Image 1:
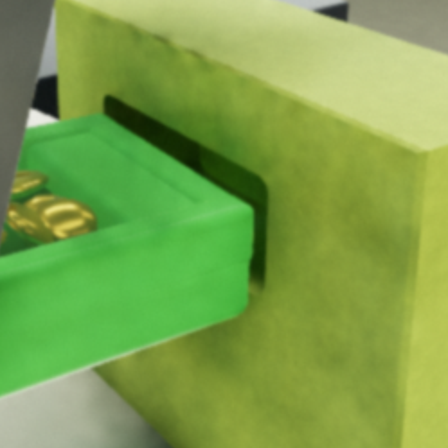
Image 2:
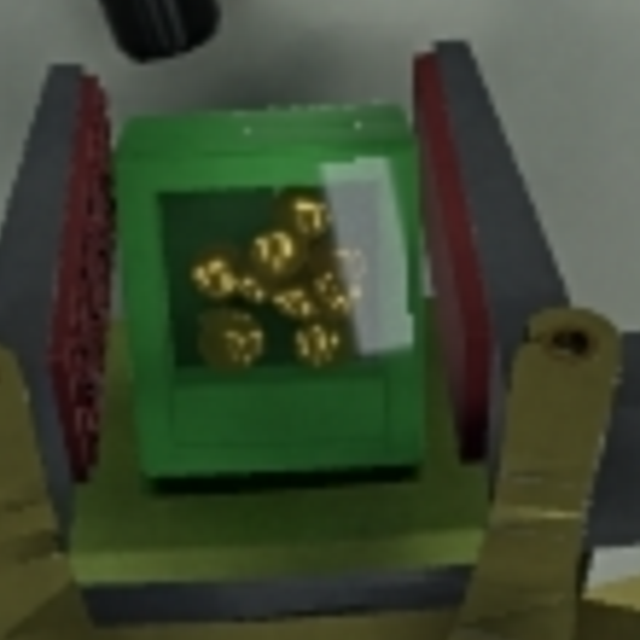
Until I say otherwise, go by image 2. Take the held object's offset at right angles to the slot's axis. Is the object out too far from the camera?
Yes
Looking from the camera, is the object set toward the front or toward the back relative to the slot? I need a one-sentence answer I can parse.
It is set toward the back.
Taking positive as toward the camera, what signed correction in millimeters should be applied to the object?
+2.3 mm
